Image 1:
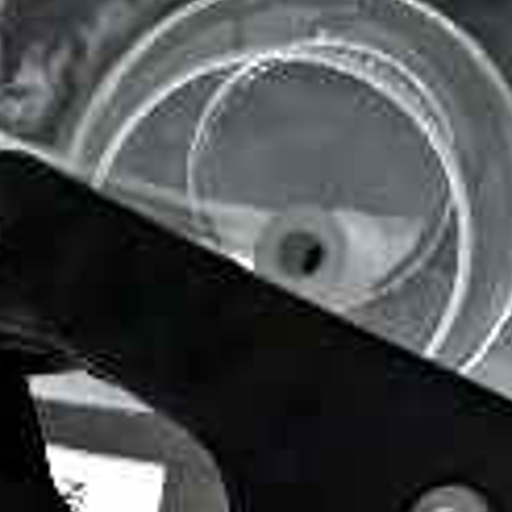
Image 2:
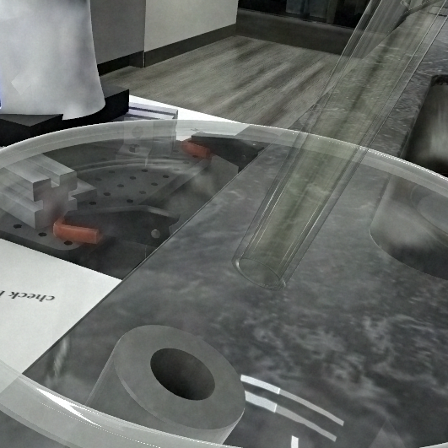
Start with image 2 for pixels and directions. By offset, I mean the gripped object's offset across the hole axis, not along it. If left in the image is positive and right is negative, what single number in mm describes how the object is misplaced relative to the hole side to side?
-2 mm

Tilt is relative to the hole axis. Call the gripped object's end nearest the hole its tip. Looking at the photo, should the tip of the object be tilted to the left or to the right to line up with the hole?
To the left.

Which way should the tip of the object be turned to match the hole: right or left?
Left

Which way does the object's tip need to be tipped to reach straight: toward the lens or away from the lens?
Away from the lens, by 2°.

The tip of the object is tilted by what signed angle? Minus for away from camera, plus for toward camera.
+2°

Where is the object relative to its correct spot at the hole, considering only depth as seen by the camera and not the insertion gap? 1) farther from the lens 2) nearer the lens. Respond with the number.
1
